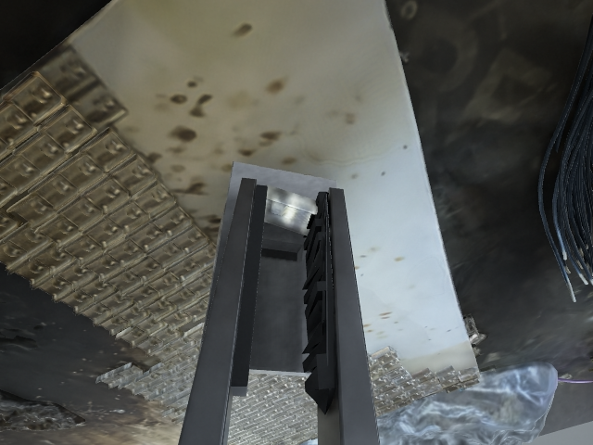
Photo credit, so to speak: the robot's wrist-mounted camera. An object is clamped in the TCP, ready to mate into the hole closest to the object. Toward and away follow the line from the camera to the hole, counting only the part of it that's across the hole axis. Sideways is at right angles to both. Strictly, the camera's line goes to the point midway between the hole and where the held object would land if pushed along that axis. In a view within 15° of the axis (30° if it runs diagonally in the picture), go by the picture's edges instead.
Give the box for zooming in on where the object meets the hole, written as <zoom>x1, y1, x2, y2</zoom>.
<zoom>240, 180, 340, 280</zoom>
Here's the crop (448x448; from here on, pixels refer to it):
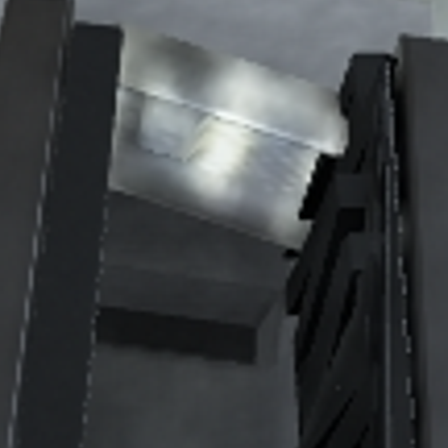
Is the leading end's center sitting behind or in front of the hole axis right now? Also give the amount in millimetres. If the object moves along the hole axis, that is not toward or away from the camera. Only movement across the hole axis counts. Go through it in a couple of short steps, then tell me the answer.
Leading end at [204, 196], hole at [164, 312]
Gap along the axis ≈ 10.9 mm
Pushed straight in, it lands at [173, 261]
Its miss has a component of 50.2 px away from the viewer
Scale that way ≈ 12.29 px/mm
Offset = 50.2 / 12.29 = 4.1 mm
So: behind, 4.1 mm
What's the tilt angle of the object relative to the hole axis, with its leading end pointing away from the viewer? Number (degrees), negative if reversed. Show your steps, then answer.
If it were straight, the object would be seen about 30° from end-on
It's seen about 34° from end-on
Its tail end leans 34 - 30 = 4° away from the viewer, so its leading end points toward the viewer
So: -4
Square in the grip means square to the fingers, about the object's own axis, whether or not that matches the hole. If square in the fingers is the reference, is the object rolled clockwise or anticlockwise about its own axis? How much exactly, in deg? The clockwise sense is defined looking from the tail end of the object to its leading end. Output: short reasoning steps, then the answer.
Across its leading end, its midline runs from [94, 159] to [315, 232]
Square in the fingers, that would run from [87, 184] to [319, 207]
So it's rolled about 15° clockwise
So: clockwise, 15°
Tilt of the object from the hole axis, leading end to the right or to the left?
right
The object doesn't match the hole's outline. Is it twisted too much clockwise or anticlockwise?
clockwise
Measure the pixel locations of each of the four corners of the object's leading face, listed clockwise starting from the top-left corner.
[106, 134], [324, 205], [306, 260], [82, 185]
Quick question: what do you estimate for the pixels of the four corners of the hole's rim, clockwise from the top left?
[49, 255], [281, 289], [278, 368], [38, 336]
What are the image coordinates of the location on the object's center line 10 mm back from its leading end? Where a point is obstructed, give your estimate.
[223, 108]
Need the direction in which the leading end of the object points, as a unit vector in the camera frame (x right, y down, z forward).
[-0.14, 0.54, 0.83]
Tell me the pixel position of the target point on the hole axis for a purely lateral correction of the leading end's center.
[194, 250]
